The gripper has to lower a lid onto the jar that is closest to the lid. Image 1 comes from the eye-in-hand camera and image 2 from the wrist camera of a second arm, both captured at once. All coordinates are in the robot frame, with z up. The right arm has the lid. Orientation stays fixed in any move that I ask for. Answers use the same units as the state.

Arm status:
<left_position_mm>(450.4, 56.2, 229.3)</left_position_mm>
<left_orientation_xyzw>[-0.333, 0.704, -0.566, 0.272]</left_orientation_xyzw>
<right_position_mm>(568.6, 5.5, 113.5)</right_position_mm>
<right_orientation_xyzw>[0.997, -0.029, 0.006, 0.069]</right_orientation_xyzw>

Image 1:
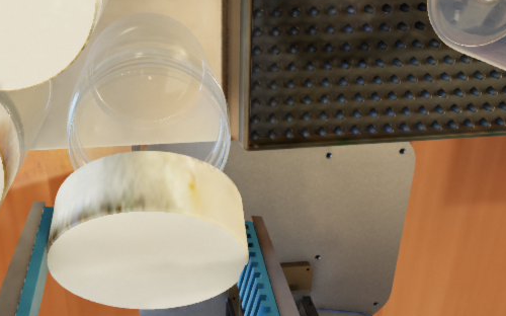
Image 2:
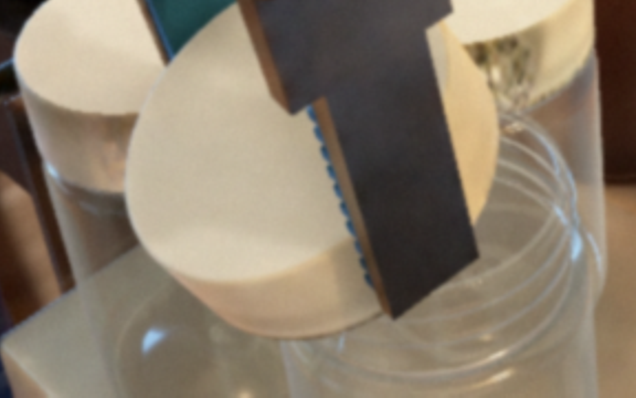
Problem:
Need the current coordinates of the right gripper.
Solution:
(568.6, 5.5, 113.5)
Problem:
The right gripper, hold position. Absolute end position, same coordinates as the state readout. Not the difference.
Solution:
(568.6, 5.5, 113.5)
